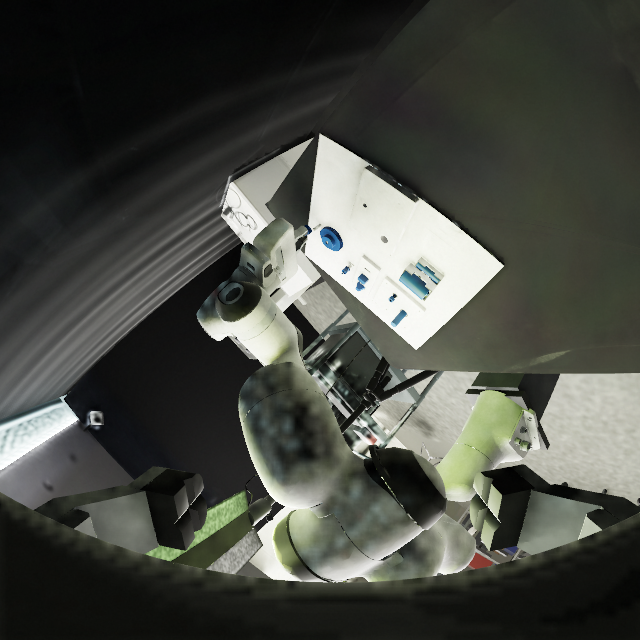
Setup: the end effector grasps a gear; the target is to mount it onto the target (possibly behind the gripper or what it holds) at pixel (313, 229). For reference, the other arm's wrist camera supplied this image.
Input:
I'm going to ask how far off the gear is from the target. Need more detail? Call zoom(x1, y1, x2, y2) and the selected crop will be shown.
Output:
zoom(270, 180, 370, 280)
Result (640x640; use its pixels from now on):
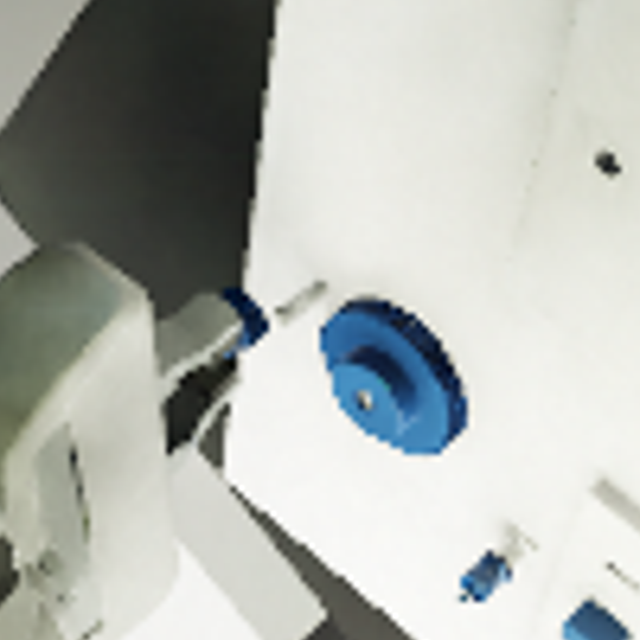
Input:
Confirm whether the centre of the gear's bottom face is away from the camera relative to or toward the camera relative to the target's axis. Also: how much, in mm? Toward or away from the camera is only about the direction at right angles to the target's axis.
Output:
Can't tell exactly from this view: somewhere between 12.0 mm toward and 6.0 mm away. A closer look or another angle would help.
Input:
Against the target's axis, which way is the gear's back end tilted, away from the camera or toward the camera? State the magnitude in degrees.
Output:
Unclear from this view: somewhere between 15° toward and 14° away. I'd look again from closer, or from another side.
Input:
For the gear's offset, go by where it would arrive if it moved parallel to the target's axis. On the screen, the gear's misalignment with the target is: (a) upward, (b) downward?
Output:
(a) upward
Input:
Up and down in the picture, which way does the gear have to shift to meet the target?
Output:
Down
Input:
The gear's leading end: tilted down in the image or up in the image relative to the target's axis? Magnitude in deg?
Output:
Can't tell exactly from this view: probably between 26° up and 2° down. A closer look or another angle would help.
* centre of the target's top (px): (280, 318)
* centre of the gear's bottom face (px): (249, 309)
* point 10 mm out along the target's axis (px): (260, 333)
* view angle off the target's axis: 59°
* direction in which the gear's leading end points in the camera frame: [0.68, -0.70, 0.23]
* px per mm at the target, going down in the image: 2.8
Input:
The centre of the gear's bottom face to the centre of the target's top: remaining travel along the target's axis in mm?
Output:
Hard to tell from this far: roughly 0 to 42 mm. A closer look would settle it.
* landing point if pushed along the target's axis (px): (267, 296)
